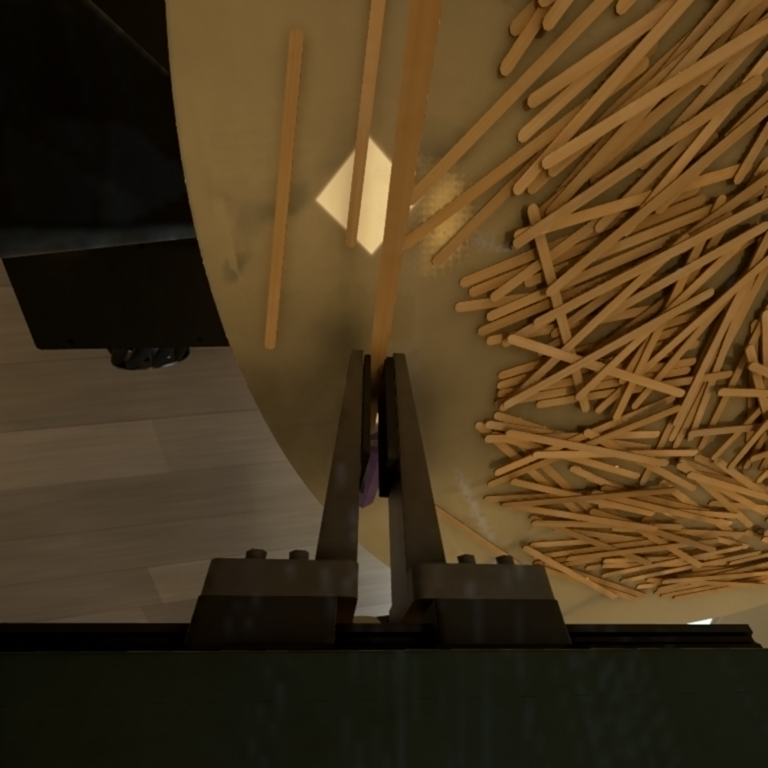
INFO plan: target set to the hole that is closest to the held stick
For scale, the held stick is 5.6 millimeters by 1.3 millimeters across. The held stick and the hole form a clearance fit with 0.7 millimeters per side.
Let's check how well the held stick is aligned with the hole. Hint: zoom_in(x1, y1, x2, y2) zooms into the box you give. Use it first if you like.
zoom_in(320, 380, 420, 480)
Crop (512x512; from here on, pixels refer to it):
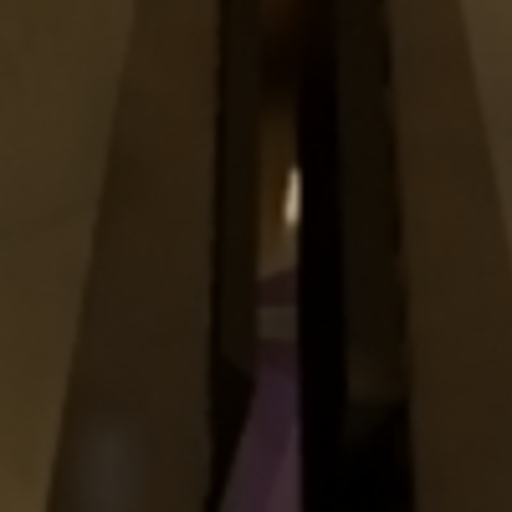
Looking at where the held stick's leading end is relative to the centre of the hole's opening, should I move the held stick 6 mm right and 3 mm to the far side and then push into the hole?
No. Swing the held stick's back end 4 deg right, pivoting on its leading end. Turn it 15 deg counterclockwise, as seen from its back end. Then make that move, and push it straight in.
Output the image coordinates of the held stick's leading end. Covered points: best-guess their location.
(246, 253)
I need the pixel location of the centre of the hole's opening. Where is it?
(301, 324)
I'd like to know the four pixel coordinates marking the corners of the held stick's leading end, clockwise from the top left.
(221, 241), (274, 253), (271, 265), (217, 253)
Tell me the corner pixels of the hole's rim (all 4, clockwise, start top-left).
(261, 309), (339, 313), (341, 338), (262, 334)
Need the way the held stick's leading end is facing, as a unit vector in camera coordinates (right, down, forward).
[-0.12, 0.70, 0.70]
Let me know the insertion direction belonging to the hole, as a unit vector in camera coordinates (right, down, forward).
[-0.19, 0.70, 0.69]
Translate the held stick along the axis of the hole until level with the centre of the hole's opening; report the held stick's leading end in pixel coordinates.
(225, 331)
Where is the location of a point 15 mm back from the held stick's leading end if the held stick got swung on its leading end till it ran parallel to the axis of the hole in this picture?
(277, 133)
